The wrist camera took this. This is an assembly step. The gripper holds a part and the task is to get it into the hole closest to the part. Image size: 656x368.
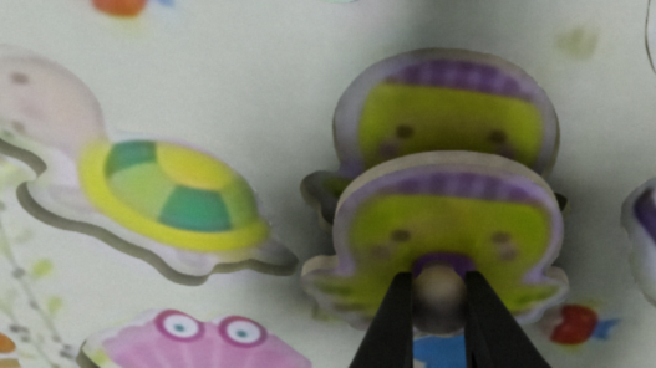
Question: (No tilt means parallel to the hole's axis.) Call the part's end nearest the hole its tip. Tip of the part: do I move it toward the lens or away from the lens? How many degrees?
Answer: Away from the lens, 7°

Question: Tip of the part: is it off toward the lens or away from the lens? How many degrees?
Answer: Toward the lens, 7°

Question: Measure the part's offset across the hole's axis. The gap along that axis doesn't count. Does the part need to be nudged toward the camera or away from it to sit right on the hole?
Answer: Toward it

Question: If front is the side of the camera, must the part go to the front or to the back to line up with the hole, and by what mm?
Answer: To the front, 14.0 mm.
